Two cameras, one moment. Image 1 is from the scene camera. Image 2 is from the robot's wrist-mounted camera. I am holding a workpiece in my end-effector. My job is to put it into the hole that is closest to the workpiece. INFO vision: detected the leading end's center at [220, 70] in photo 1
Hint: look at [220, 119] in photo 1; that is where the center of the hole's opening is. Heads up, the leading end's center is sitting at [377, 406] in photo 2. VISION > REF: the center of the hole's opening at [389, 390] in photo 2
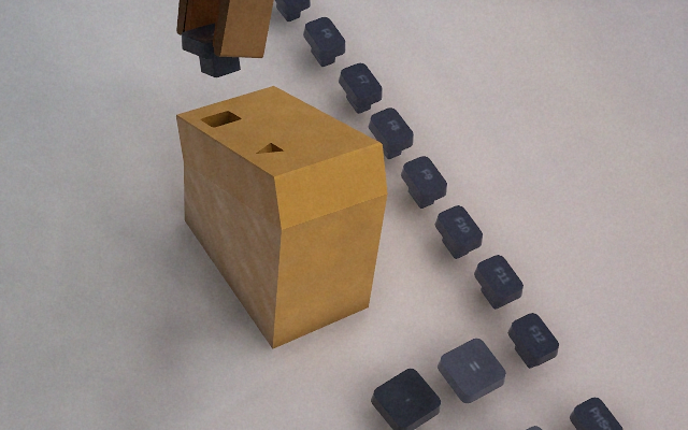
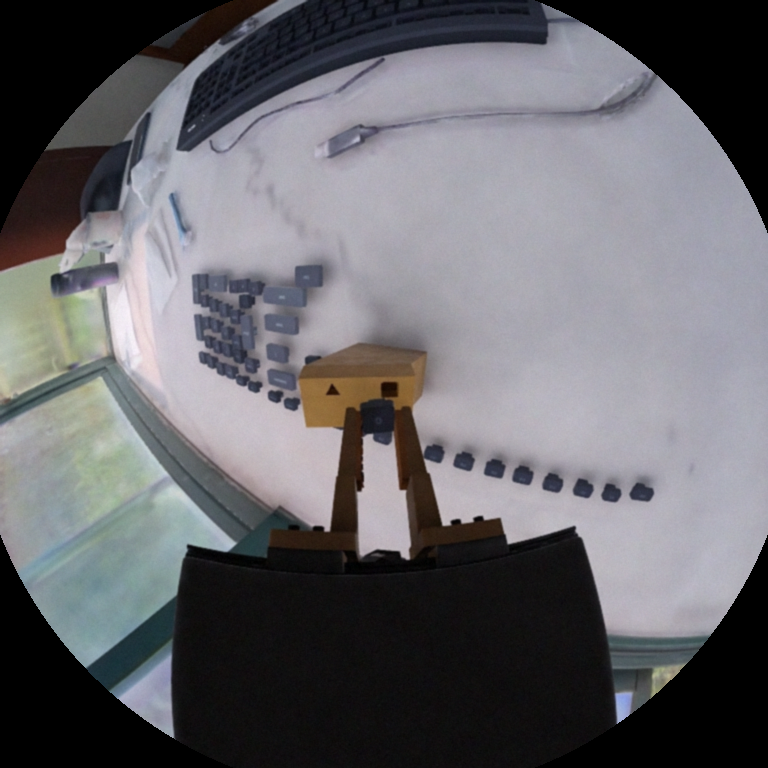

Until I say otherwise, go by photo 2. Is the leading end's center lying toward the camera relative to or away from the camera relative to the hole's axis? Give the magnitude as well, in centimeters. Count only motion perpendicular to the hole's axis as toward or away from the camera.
Toward, 0.20 cm
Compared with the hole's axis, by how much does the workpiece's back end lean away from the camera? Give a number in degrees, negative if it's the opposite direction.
0.1
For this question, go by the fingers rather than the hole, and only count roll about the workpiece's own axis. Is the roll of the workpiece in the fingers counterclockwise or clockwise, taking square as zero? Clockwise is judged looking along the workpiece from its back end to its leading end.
Counterclockwise
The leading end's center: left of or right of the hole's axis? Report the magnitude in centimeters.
Left, 0.76 cm
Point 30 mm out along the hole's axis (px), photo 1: [205, 20]
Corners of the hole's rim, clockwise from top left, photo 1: [199, 119], [228, 110], [242, 119], [213, 128]
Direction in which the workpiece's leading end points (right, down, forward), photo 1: [0.10, 0.90, 0.42]
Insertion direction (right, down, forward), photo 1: [0.11, 0.90, 0.42]
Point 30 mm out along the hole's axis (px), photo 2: [395, 422]
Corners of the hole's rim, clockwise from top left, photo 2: [381, 382], [399, 382], [398, 397], [381, 397]
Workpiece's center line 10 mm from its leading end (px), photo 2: [378, 418]
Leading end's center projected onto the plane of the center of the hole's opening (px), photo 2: [375, 388]
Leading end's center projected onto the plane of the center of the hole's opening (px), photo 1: [229, 127]
